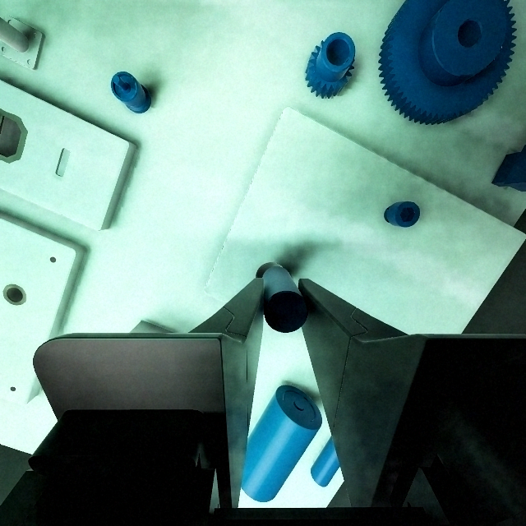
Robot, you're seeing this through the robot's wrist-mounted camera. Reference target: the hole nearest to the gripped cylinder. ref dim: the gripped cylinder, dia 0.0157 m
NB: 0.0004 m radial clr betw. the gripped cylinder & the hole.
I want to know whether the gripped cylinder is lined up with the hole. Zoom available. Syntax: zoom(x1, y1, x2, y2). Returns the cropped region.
zoom(210, 250, 320, 360)
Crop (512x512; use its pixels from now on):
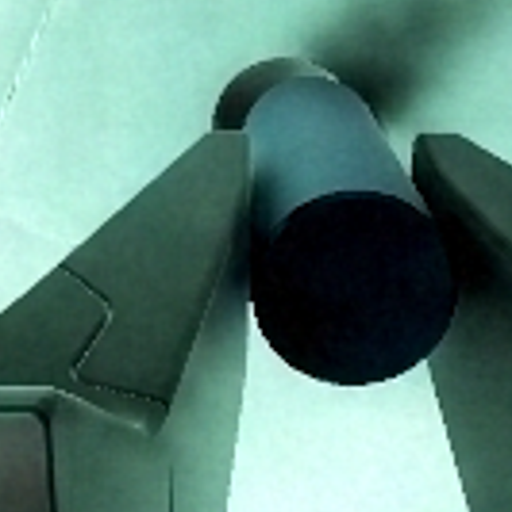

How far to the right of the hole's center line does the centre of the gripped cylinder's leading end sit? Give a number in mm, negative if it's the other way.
2

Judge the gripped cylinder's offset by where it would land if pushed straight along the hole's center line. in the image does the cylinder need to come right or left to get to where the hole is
left

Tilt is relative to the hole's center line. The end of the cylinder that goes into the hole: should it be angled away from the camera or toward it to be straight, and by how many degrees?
Toward the camera, 3°

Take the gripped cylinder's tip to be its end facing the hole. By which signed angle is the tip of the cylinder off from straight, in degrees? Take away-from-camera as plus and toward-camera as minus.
+3°

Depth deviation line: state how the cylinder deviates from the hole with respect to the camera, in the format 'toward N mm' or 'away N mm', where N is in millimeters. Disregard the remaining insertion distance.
away 1 mm

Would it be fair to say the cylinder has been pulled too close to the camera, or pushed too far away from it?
pushed

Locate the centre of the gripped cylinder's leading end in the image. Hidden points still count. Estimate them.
[309, 141]

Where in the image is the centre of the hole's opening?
[284, 127]

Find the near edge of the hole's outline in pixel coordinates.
[267, 59]

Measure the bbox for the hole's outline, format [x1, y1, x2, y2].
[213, 58, 354, 193]

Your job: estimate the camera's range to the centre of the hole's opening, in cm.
14.1 cm

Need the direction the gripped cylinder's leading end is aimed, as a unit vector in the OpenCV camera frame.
[-0.02, -0.17, 0.99]

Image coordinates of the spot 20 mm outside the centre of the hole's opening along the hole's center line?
[295, 179]

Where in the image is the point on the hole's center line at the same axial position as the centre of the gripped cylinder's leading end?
[285, 134]

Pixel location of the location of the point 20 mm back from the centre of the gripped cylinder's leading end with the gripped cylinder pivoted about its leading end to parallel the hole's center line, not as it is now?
[325, 197]

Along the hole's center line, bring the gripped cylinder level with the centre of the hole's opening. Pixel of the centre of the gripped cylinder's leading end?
[307, 133]
